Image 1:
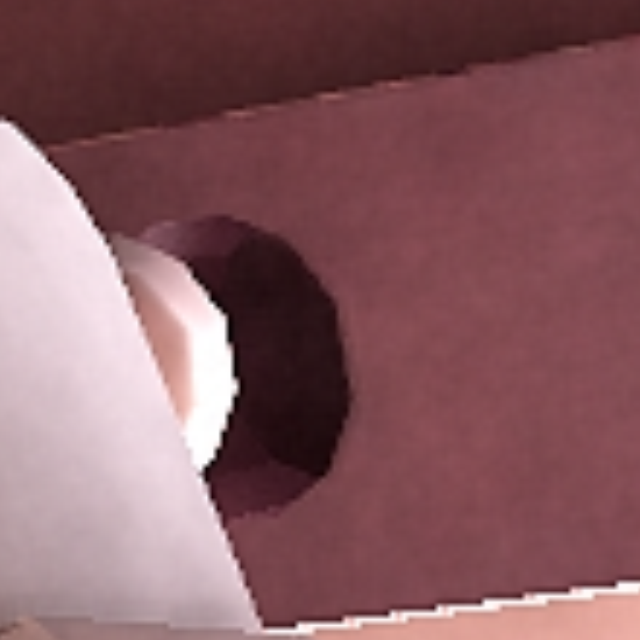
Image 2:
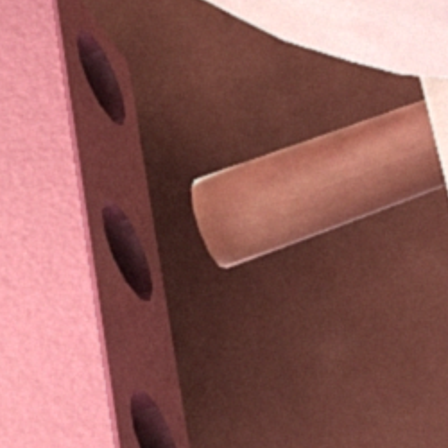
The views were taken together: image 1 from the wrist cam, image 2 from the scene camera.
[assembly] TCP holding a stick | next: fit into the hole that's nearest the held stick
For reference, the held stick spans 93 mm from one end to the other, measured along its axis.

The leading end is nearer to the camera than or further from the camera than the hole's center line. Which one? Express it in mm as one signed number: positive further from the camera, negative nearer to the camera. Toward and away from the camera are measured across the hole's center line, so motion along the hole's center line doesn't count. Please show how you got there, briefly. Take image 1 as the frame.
Image 1: leading end at [109, 374], hole at [214, 370]
Image 2: leading end at [210, 223], hole at [127, 250]
Let g be the gap along the axis, d the offset away from image 1's camera, and s the offset downward in image 1
s ≈ -0.9 mm
In image 1 it looks 4.5 mm out along the axis: 0.42 g + 0.91 d + 0.01 s = 4.5
In image 2 it looks 11.0 mm out along the axis: 0.96 g + 0.16 d - 0.22 s = 11.0
Solving: g = 11.3 mm, d = -0.3 mm
So: -0.3

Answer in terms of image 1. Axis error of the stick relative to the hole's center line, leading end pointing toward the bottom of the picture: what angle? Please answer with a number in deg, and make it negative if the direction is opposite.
0

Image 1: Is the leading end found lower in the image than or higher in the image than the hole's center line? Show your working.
Leading end at [109, 374], hole at [214, 370]
Gap along the axis ≈ 11.3 mm
Pushed straight in, it lands at [215, 350]
Its miss has a component of 19.0 px toward the top of the picture
Scale that way ≈ 21.62 px/mm
Offset = 19.0 / 21.62 = 0.9 mm
So: Higher

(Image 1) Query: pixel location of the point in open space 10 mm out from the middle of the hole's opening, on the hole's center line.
[121, 392]

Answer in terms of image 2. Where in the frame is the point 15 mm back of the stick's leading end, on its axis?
[321, 187]

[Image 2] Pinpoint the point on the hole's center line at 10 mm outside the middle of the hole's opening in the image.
[198, 222]

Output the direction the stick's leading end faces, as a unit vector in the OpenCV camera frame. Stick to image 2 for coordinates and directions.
[-0.90, 0.29, 0.32]

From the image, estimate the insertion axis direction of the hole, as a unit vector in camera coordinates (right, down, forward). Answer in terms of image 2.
[-0.89, 0.34, 0.29]

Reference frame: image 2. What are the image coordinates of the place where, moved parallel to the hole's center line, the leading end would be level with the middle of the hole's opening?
[130, 255]
